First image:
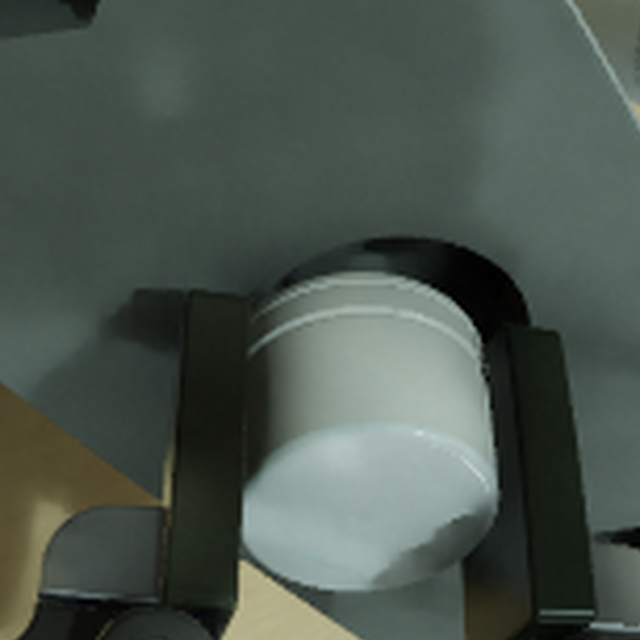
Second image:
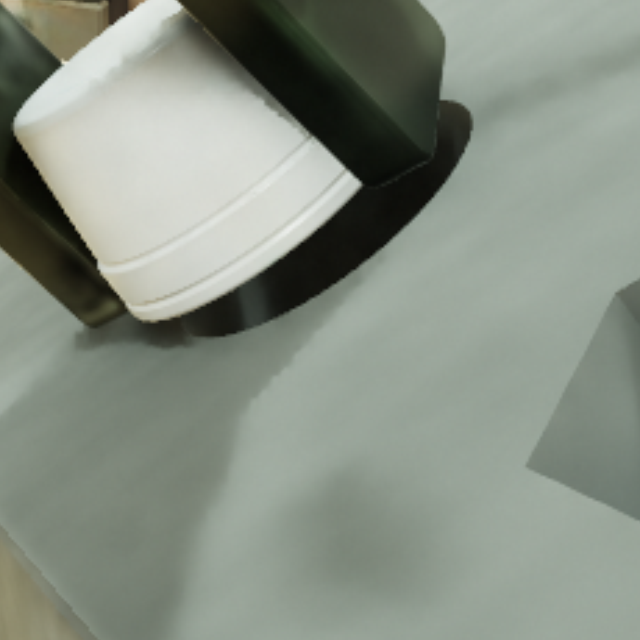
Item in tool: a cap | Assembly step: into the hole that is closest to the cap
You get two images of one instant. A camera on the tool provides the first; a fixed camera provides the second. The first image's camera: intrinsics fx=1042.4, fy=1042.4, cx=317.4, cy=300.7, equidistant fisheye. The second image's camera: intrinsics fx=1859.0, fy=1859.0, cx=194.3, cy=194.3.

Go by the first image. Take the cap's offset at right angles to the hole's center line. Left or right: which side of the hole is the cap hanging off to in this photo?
left
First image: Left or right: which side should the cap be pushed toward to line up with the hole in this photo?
right
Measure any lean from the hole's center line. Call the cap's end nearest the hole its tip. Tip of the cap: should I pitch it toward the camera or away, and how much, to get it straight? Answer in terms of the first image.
Toward, 4°
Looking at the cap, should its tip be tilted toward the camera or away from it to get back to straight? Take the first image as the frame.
toward
